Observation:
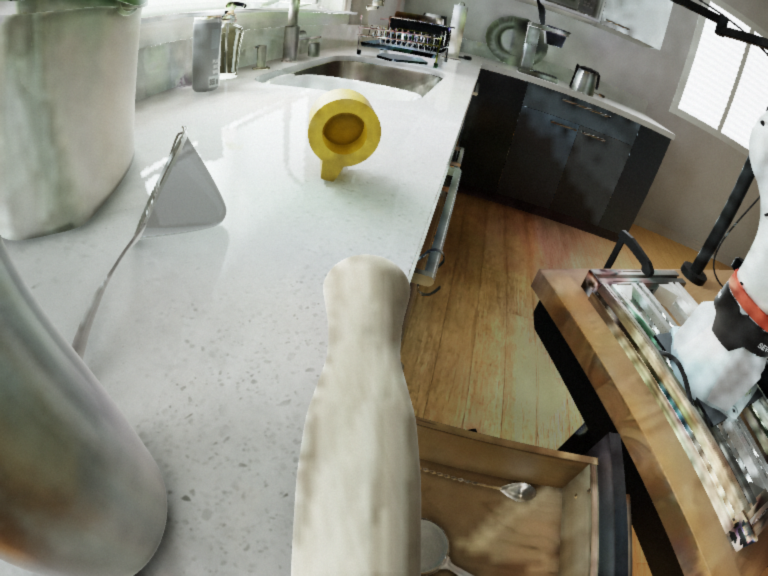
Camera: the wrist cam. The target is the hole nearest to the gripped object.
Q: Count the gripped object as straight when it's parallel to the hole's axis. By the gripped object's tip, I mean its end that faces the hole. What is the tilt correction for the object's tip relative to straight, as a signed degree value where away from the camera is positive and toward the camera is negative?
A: +3°
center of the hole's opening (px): (344, 134)
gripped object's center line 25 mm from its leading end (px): (365, 325)
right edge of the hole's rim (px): (367, 129)
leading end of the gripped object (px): (367, 281)

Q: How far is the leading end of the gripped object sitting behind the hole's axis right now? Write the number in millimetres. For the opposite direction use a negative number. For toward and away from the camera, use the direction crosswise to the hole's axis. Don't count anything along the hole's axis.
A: -8.4

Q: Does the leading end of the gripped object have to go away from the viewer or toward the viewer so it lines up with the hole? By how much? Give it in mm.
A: away, 8.4 mm
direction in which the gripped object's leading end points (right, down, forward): [0.00, -0.73, 0.69]
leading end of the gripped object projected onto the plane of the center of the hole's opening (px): (337, 127)

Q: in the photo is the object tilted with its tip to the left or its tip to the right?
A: right

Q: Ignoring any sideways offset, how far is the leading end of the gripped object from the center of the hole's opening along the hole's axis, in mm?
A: Unclear from this far: about 217 to 255 mm. A closer look would settle it.
